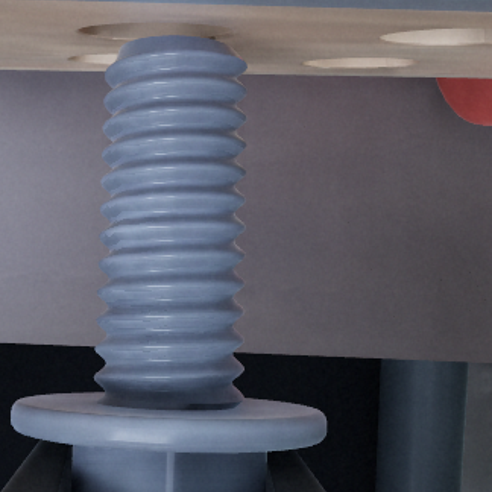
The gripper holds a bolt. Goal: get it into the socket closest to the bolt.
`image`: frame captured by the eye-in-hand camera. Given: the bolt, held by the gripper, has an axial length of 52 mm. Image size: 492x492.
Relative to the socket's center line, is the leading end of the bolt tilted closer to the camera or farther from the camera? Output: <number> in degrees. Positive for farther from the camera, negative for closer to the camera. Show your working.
If it were straight, the bolt would be seen about 84° from end-on
It's seen about 74° from end-on
Its tail end leans 84 - 74 = 10° closer to the camera, so its leading end points farther from the camera
Answer: 10
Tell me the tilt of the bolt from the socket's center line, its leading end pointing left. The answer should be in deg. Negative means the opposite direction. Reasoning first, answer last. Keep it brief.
Leading end at (180, 51)
30 mm back along its center line: (174, 322)
If it were straight, that would be at (178, 319)
The difference has a component of 4.3 px left
At about 9.13 px/mm, that's 4.3 / 9.13 = 0.5 mm
Its tail end leans asin(0.5 / 30) = 1° that way, so its leading end points right
Answer: -1
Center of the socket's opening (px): (155, 31)
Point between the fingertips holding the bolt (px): (165, 482)
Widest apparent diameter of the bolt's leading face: 129 px
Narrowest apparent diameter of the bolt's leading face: 35 px
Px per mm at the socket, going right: 9.0
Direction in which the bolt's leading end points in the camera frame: [0.03, -0.99, 0.15]
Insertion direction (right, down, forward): [0.01, -1.00, -0.02]
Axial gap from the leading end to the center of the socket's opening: 2.2 mm
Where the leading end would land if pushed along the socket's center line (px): (180, 31)
